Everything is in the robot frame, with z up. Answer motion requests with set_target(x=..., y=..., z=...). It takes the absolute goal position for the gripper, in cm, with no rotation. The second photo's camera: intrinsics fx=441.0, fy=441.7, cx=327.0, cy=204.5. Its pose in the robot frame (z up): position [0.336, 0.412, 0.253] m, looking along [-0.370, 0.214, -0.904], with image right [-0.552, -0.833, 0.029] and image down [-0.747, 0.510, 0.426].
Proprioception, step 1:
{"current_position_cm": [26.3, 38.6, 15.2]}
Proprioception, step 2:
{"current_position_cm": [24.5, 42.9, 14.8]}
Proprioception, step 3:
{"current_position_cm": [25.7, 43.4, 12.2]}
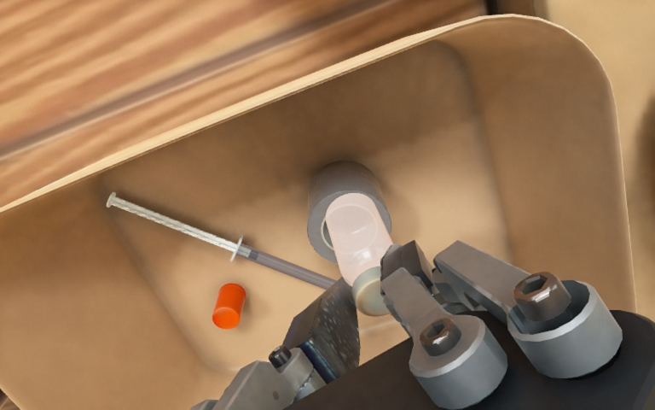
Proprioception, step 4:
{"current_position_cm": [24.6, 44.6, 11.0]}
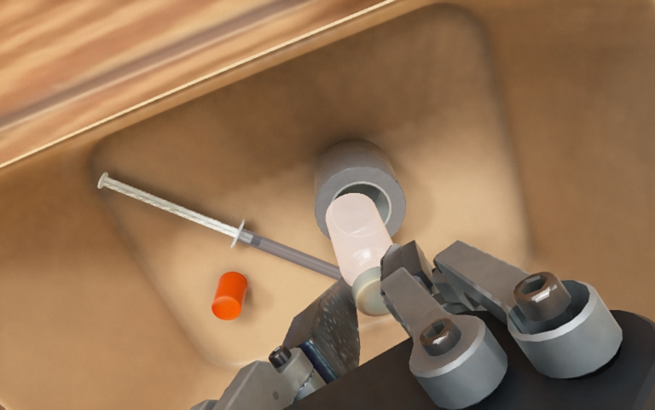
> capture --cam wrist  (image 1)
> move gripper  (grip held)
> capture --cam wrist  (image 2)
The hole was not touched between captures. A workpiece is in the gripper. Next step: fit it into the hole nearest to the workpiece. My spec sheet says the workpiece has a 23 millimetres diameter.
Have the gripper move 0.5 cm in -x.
set_target(x=24.1, y=44.6, z=11.0)
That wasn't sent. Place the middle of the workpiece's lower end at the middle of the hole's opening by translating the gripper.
set_target(x=24.3, y=44.2, z=10.6)
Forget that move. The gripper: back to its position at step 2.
set_target(x=24.5, y=42.9, z=14.8)
